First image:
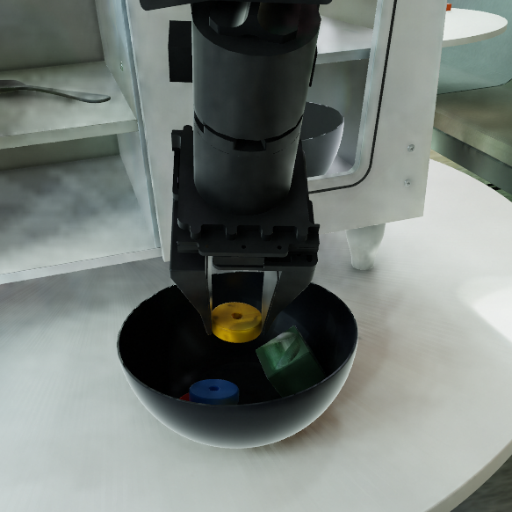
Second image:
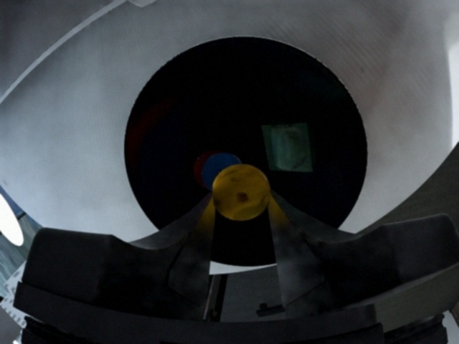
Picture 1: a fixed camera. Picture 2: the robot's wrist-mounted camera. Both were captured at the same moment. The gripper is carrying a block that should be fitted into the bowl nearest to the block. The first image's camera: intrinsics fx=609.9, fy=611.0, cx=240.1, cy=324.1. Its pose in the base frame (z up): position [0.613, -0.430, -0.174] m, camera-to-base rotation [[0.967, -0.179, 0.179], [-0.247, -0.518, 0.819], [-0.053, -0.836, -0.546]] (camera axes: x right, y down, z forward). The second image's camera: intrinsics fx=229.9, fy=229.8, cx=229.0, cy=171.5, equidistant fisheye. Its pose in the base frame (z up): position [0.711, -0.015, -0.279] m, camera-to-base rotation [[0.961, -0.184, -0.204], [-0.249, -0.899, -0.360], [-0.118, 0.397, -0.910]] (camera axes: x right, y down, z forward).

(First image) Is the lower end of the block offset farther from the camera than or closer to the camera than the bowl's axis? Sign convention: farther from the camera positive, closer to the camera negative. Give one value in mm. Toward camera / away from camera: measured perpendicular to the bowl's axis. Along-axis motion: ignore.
-8
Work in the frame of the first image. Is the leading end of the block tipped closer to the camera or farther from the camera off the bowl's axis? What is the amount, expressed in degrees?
farther, 3°
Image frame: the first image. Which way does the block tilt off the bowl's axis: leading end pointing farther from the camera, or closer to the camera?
farther
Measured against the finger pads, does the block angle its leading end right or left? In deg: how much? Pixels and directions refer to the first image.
left, 2°
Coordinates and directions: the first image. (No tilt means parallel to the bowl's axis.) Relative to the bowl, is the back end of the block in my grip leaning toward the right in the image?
Yes
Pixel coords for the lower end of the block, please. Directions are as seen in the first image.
[235, 328]
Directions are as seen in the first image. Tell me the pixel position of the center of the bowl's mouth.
[236, 327]
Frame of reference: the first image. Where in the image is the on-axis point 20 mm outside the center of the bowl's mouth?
[235, 303]
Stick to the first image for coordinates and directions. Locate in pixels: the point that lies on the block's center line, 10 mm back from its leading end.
[236, 316]
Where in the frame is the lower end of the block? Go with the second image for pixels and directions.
[240, 189]
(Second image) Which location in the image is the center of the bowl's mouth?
[242, 174]
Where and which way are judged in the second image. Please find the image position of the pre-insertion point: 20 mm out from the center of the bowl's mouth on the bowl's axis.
[239, 188]
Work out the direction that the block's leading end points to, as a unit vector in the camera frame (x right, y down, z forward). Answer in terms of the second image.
[-0.01, -0.44, 0.90]
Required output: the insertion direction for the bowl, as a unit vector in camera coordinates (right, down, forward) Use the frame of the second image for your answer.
[0.12, -0.40, 0.91]
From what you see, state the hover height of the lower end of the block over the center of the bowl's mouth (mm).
5 mm
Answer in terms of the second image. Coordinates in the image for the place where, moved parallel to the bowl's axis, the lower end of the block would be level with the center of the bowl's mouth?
[241, 185]
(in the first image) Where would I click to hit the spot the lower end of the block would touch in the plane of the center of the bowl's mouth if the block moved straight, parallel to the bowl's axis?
[236, 334]
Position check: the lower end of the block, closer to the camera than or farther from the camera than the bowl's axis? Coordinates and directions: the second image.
farther
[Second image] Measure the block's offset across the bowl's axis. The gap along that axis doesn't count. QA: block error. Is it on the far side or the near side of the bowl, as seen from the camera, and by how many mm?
Far side, 8 mm
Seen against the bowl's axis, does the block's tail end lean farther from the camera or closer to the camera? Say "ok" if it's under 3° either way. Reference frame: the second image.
ok
